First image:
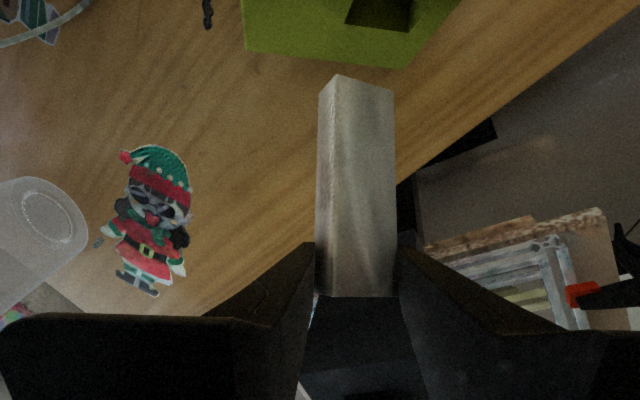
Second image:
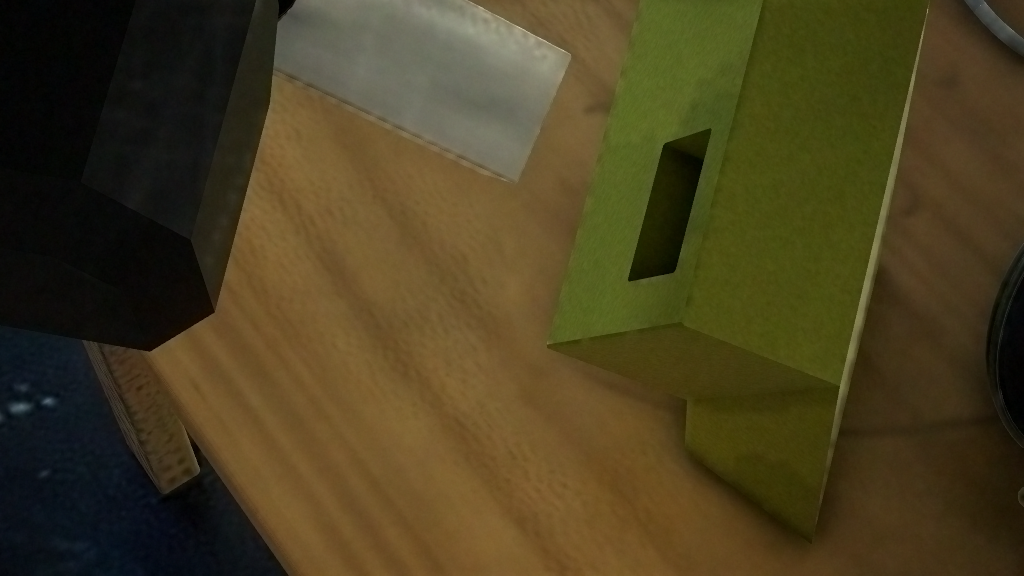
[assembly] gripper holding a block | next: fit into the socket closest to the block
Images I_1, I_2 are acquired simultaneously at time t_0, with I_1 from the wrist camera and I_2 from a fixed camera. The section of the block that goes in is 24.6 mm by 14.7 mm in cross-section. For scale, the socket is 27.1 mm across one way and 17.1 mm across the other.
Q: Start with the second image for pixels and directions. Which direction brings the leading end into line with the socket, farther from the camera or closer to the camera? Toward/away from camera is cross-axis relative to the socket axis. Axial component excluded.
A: Closer
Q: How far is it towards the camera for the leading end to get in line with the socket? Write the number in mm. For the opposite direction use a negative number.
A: 10.9
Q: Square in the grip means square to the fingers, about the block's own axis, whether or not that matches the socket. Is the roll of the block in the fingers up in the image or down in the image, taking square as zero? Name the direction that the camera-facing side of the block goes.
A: Down
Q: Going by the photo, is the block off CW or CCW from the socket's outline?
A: It's off 14° CW.
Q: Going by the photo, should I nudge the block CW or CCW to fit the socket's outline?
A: Nudge it 14° CCW.
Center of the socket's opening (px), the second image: (669, 205)
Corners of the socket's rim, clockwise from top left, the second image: (663, 143), (712, 126), (675, 272), (626, 282)
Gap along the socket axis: 27.0 mm
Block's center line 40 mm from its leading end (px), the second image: (332, 19)
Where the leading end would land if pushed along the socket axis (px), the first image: (356, 25)
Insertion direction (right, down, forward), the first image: [0.03, -0.99, 0.12]
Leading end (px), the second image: (527, 116)
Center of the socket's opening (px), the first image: (385, 14)
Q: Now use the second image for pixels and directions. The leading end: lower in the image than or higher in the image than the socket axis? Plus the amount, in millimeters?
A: Higher, 4.9 mm
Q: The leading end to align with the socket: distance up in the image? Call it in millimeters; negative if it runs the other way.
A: -4.9
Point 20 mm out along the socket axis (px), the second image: (572, 165)
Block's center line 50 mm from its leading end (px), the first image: (355, 221)
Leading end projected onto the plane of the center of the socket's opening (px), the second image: (656, 170)
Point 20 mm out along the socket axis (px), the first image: (384, 65)
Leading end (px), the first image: (355, 91)
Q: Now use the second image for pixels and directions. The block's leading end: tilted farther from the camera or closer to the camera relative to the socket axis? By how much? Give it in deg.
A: Farther, 6°
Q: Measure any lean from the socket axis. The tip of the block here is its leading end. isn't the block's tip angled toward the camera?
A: no
